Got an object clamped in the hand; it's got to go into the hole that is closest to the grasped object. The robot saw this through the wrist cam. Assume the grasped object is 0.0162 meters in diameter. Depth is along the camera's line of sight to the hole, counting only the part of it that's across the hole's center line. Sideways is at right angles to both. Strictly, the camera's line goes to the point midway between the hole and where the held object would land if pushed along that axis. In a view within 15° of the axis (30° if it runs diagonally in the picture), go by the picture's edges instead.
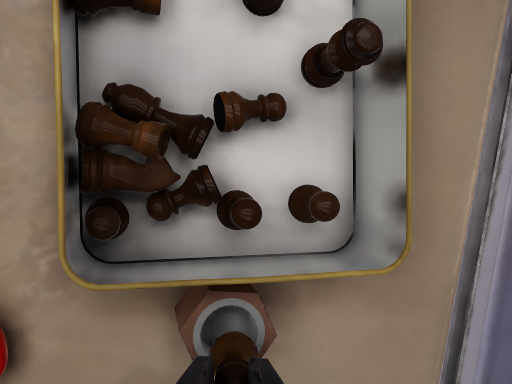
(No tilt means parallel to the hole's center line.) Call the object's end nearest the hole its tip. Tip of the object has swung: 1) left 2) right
2
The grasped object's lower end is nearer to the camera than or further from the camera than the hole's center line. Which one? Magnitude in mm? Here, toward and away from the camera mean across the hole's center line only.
Further, 3 mm
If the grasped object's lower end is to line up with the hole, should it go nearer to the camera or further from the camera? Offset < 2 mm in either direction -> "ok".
Nearer
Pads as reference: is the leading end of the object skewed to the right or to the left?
Left
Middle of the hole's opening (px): (229, 334)
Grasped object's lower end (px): (233, 352)
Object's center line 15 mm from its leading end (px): (234, 370)
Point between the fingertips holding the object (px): (235, 348)
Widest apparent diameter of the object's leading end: 47 px
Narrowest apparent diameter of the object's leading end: 45 px
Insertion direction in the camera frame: [-0.22, -0.03, 0.98]
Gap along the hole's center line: 9 mm
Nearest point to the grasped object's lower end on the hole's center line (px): (234, 342)
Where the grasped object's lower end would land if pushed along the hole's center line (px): (229, 343)
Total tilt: 9 deg
